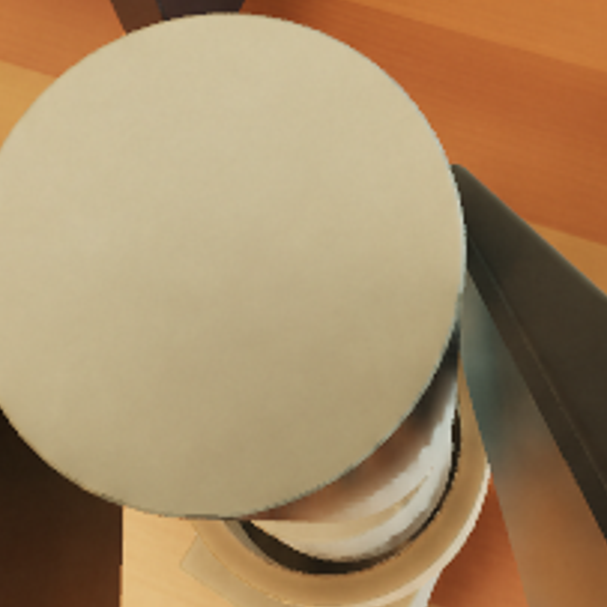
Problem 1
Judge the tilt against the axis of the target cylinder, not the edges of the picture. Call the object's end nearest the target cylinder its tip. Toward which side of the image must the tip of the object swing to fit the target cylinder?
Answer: Right
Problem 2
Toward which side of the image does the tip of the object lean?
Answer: Left
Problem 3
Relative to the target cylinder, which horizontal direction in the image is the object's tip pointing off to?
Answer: Left
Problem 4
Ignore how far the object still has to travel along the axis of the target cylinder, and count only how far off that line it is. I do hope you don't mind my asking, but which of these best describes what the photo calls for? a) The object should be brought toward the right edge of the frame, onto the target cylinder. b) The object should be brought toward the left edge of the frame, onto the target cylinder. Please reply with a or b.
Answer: b
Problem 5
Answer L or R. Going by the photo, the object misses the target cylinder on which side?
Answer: R
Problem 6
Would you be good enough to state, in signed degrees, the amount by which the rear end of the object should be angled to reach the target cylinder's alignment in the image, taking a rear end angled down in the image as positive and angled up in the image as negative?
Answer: -5°
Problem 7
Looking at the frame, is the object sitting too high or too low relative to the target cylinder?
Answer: Too high
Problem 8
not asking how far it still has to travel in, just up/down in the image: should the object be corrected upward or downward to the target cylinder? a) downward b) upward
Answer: a
